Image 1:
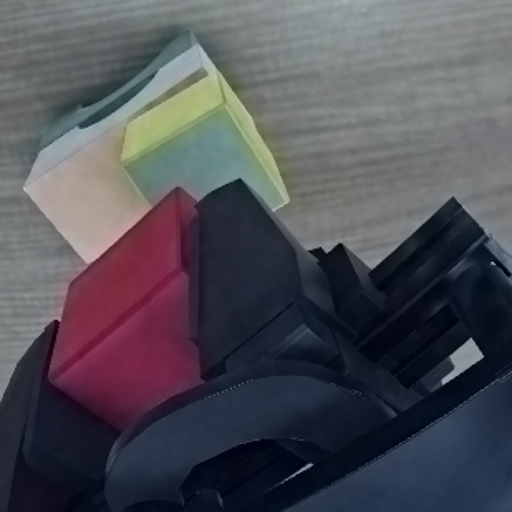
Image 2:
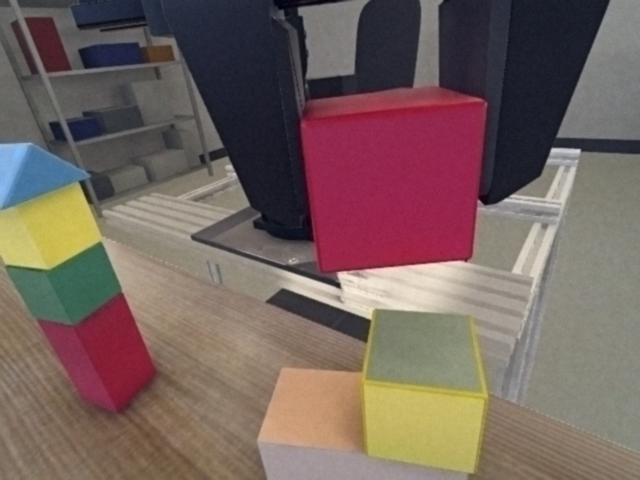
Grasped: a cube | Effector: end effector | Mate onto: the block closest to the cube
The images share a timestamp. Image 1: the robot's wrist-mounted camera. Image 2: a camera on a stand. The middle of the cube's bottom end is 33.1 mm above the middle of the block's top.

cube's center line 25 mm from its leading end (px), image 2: (380, 125)
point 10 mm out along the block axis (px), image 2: (422, 315)
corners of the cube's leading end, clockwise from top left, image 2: (318, 218), (433, 206), (473, 261), (318, 275)
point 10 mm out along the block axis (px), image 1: (208, 203)
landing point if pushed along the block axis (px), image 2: (386, 344)
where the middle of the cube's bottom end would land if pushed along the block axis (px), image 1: (174, 207)
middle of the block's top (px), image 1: (205, 185)
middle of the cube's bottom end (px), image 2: (384, 236)
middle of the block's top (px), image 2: (421, 344)
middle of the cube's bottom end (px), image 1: (176, 281)
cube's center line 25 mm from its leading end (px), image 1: (178, 360)

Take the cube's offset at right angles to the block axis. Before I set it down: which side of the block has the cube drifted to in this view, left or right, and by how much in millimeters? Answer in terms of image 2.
Left, 9.2 millimeters
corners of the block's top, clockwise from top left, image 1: (115, 165), (227, 100), (292, 202), (185, 262)

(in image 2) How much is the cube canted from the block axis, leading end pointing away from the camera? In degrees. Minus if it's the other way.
0

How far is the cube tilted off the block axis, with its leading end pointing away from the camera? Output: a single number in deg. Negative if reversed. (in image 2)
0

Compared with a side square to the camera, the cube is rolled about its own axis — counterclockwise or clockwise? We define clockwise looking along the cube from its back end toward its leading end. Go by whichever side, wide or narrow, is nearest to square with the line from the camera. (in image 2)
counterclockwise

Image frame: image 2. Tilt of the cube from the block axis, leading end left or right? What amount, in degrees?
0°

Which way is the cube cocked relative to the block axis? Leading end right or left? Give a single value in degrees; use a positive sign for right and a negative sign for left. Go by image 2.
0

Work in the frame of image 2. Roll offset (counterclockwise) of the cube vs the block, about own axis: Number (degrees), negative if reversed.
14

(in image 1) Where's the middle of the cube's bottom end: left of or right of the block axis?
left

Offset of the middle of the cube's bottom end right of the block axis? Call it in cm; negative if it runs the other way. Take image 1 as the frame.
-0.77
